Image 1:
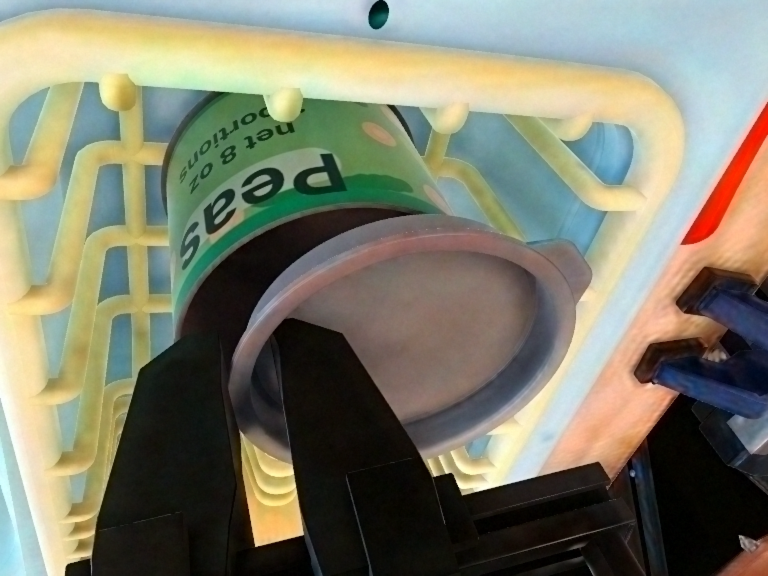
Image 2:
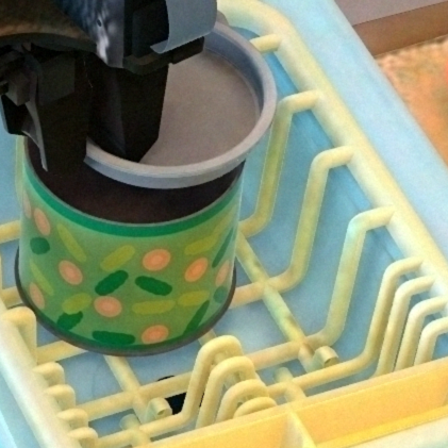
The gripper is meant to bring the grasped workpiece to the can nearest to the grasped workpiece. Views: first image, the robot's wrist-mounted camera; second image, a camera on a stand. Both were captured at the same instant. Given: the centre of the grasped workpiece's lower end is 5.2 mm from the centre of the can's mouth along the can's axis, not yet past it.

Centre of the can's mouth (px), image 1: (339, 333)
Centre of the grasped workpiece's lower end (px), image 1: (395, 333)
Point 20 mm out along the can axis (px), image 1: (363, 412)
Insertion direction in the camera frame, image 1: [-0.27, -0.66, 0.71]
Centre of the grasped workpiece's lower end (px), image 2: (160, 114)
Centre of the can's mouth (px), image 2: (135, 145)
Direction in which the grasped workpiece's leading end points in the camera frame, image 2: [-0.09, 0.66, 0.74]
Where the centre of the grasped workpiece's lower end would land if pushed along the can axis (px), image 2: (158, 126)
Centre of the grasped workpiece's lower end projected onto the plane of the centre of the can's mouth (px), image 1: (388, 315)
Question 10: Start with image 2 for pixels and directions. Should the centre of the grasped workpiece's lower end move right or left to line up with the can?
Left
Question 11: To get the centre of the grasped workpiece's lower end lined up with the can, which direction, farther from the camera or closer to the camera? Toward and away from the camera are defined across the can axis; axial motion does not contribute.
Closer
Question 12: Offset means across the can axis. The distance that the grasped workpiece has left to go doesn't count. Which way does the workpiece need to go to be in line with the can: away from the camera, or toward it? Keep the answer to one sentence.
It needs to go toward the camera.
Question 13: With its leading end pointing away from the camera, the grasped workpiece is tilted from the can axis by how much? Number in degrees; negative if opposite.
1
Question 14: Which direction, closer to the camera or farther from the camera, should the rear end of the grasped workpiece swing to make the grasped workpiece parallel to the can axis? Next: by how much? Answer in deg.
Farther, 1°
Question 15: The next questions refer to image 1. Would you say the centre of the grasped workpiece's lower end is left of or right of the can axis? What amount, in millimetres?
Right, 10.5 mm
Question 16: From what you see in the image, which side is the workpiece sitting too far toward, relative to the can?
The right
